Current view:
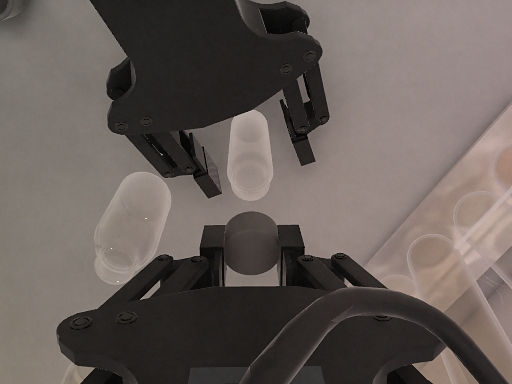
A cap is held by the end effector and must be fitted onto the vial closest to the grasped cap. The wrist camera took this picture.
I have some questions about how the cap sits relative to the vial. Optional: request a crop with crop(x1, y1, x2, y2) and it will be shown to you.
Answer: crop(180, 120, 340, 280)
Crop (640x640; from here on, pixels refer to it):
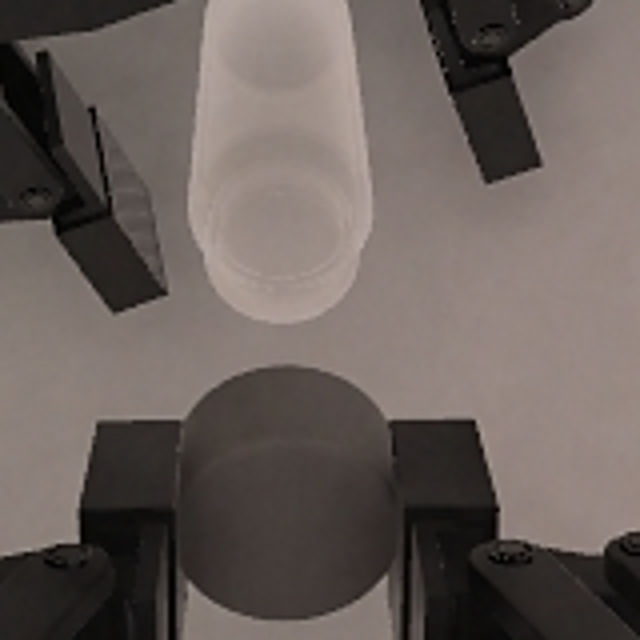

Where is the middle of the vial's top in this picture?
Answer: (282, 260)

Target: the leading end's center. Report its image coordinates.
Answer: (284, 453)

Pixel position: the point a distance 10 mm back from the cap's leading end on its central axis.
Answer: (285, 520)

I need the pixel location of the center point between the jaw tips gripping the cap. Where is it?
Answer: (285, 508)

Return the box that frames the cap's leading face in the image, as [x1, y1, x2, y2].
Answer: [174, 361, 394, 540]

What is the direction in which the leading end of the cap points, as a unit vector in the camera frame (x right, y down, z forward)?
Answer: [-0.01, -0.51, 0.86]

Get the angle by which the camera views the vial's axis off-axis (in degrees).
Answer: 25°

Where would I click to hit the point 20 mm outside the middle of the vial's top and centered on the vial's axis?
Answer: (284, 350)

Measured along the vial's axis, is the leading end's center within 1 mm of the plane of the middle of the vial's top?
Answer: no

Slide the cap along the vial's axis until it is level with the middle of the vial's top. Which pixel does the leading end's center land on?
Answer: (281, 309)

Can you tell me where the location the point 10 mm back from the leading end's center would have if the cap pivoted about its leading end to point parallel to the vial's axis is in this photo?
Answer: (286, 512)

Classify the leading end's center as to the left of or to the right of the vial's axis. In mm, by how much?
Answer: left, 0.3 mm

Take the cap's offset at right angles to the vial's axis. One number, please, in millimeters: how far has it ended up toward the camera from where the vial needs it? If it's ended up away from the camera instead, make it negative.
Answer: -5.7 mm

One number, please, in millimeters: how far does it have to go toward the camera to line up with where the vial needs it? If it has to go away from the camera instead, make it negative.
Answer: +5.7 mm

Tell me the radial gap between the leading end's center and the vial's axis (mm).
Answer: 5.7 mm
